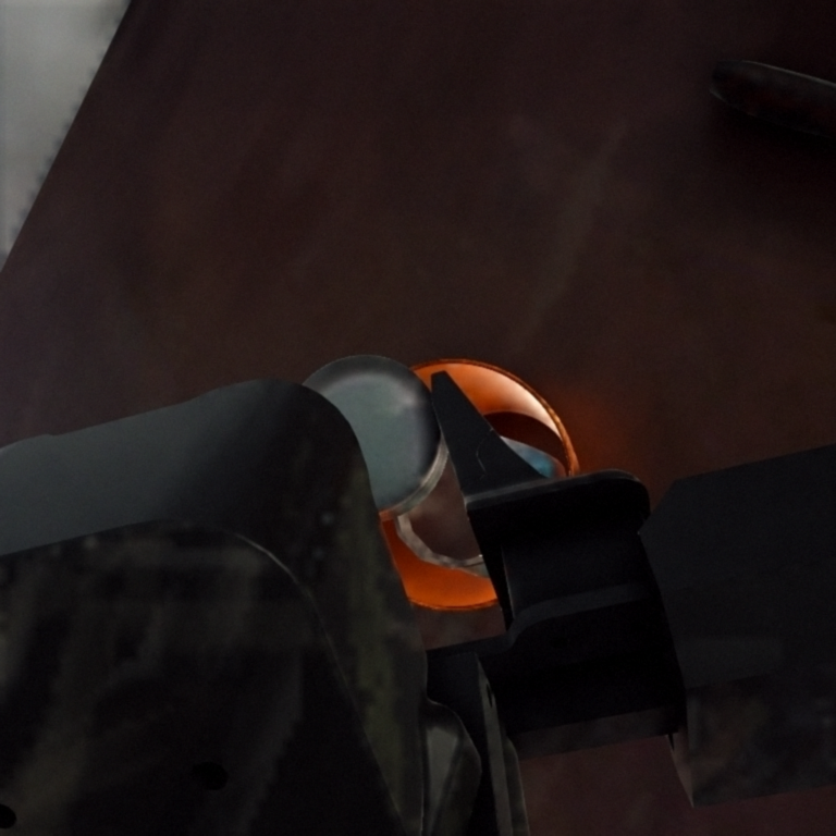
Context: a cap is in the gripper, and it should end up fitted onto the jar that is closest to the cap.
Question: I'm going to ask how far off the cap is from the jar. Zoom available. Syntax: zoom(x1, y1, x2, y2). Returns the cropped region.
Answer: zoom(160, 290, 560, 690)
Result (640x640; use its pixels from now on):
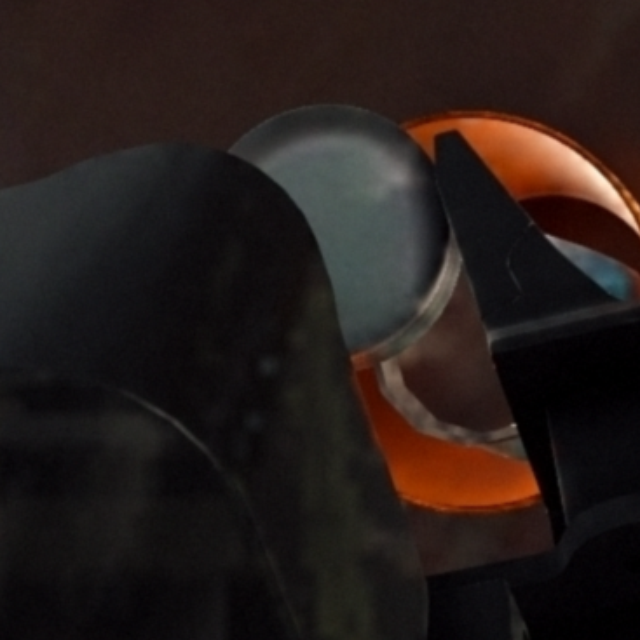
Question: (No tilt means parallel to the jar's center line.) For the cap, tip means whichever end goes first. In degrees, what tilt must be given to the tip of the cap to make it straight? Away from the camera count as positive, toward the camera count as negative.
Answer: -7.5°
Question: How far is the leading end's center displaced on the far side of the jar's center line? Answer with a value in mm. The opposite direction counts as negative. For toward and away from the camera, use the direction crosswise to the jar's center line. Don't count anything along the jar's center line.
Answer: 19.1
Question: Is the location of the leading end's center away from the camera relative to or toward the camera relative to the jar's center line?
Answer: away
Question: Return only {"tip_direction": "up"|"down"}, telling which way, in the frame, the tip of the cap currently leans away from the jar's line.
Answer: {"tip_direction": "down"}
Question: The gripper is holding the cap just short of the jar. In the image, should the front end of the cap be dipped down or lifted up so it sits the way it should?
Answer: up
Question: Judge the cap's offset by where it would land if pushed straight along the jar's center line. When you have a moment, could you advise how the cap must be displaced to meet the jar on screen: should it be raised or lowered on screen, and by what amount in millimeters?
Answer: Lowered, 14.6 mm
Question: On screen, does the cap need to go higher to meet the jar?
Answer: No
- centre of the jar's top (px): (466, 339)
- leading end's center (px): (337, 246)
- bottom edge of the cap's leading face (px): (324, 373)
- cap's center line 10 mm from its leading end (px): (321, 232)
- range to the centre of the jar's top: 20.2 cm
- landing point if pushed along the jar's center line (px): (366, 250)
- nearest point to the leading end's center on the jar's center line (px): (443, 341)
